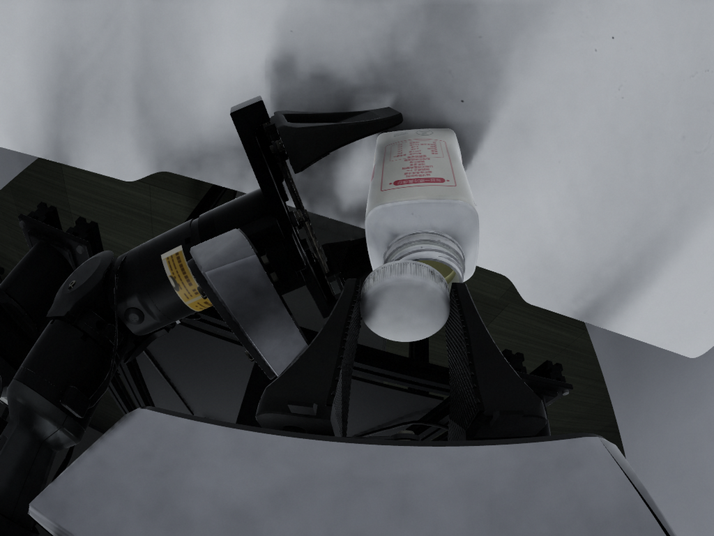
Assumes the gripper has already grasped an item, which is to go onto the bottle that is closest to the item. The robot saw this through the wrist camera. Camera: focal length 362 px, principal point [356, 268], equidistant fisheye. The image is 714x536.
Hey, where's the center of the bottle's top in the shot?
[424, 286]
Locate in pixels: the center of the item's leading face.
[405, 295]
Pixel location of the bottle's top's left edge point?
[386, 287]
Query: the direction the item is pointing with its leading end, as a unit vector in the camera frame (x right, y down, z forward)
[0.11, -0.60, 0.79]
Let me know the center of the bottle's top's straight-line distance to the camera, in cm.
16.7 cm
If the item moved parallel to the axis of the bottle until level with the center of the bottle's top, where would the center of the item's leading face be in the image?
[405, 286]
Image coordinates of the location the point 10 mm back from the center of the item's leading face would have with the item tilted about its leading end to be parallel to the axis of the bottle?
[404, 312]
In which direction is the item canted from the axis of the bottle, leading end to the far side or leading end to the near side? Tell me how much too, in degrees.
Far side, 6 deg
